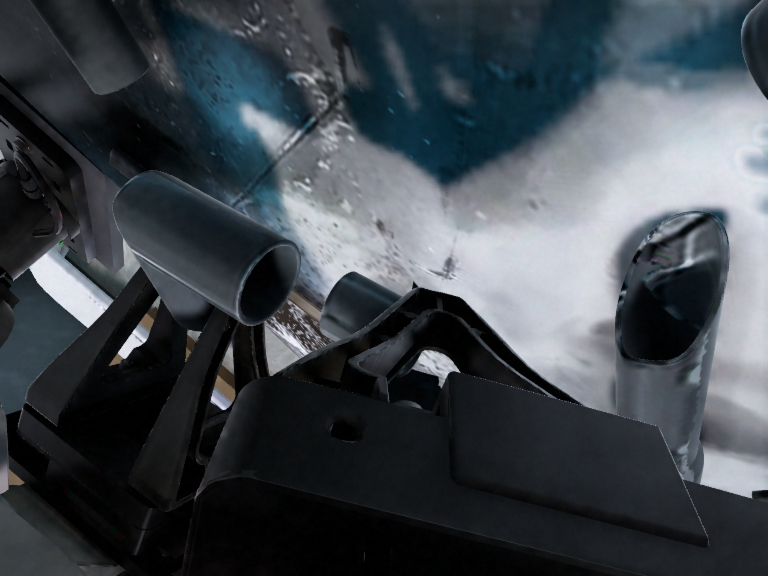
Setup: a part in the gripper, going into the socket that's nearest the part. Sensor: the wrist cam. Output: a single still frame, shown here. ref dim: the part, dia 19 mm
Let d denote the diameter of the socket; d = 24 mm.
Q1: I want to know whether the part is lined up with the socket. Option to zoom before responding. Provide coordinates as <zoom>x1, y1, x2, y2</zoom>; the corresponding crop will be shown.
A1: <zoom>210, 150, 430, 370</zoom>
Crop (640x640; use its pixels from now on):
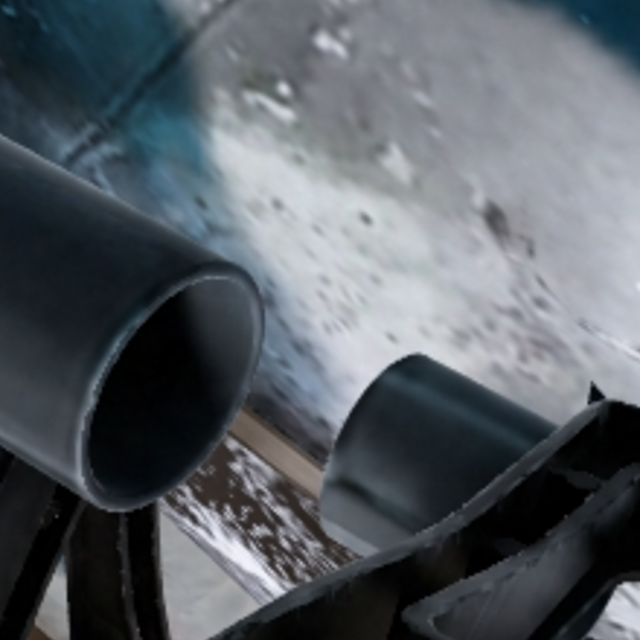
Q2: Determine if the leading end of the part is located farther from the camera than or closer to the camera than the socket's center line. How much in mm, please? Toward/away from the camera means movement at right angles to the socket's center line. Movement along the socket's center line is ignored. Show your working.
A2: Leading end at (374, 443), socket at (176, 389)
Gap along the axis ≈ 23.6 mm
Pushed straight in, it lands at (181, 332)
Its miss has a component of 25.5 px closer to the camera
Scale that way ≈ 5.2 px/mm
Offset = 25.5 / 5.2 = 4.9 mm
So: closer, 4.9 mm
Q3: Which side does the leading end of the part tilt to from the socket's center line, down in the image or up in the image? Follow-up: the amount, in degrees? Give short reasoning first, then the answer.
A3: Leading end at (374, 443)
10 mm back along its center line: (462, 492)
If it were straight, that would be at (461, 494)
The difference has a component of 1.5 px up in the image
At about 11.04 px/mm, that's 1.5 / 11.04 = 0.1 mm
Its tail end leans asin(0.1 / 10) = 1° that way, so its leading end points down in the image
So: down, 1°
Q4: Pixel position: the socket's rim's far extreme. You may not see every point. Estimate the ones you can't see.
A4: (227, 417)
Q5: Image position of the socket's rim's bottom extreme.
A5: (113, 495)
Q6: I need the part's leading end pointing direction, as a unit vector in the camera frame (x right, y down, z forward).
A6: [-0.83, -0.44, 0.35]
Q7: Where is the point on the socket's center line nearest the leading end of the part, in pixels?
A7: (365, 500)
